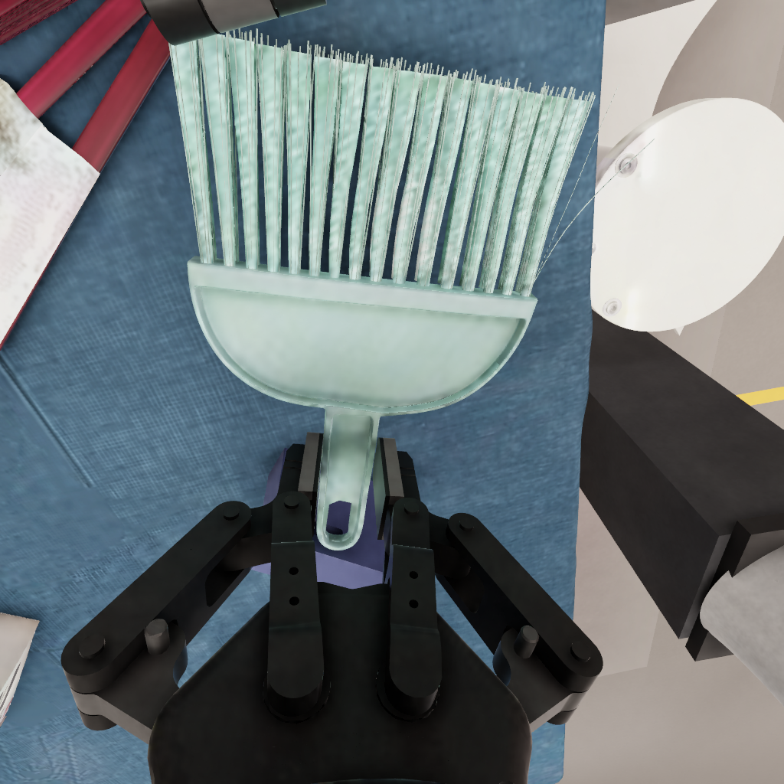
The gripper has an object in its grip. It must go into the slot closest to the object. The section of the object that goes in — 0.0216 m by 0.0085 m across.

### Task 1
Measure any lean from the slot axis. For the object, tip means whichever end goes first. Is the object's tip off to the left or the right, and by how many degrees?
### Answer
The right, 21°
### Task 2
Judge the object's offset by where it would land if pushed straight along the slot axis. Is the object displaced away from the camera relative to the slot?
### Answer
No
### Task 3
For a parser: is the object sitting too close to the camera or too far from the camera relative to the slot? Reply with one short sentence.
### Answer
It is too close to the camera.
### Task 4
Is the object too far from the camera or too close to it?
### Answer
Too close to the camera, by 4.6 mm.
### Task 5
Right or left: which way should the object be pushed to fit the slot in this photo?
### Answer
It should be pushed to the left.
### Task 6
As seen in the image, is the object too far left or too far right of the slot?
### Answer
Too far right
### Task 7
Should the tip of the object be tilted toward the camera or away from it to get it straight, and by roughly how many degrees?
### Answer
Toward the camera, 9°
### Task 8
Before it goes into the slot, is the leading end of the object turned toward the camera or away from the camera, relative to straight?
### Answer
away
